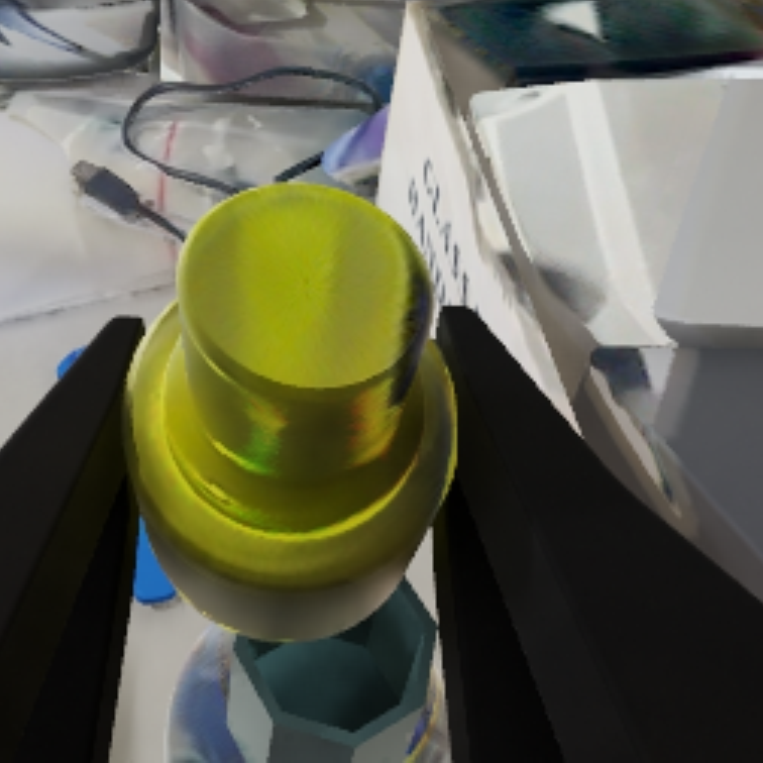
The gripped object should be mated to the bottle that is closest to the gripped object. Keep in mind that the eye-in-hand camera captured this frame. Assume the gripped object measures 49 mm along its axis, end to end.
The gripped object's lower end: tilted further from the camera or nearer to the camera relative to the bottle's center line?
Further
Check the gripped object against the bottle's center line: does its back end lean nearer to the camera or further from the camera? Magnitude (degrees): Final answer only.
Nearer, 15°
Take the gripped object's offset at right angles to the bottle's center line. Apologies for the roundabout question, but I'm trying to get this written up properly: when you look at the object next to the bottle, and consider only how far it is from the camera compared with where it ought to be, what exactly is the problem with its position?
It's too far from the camera
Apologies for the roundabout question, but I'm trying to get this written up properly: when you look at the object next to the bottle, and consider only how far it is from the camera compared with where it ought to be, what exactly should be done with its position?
Move it closer to the camera
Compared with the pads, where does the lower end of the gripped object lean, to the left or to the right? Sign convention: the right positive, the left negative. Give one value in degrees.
-1
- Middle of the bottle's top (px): (337, 637)
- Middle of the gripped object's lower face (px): (281, 490)
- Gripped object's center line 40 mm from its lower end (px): (299, 336)
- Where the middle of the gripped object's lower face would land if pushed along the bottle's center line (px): (267, 605)
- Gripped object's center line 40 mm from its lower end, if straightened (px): (315, 220)
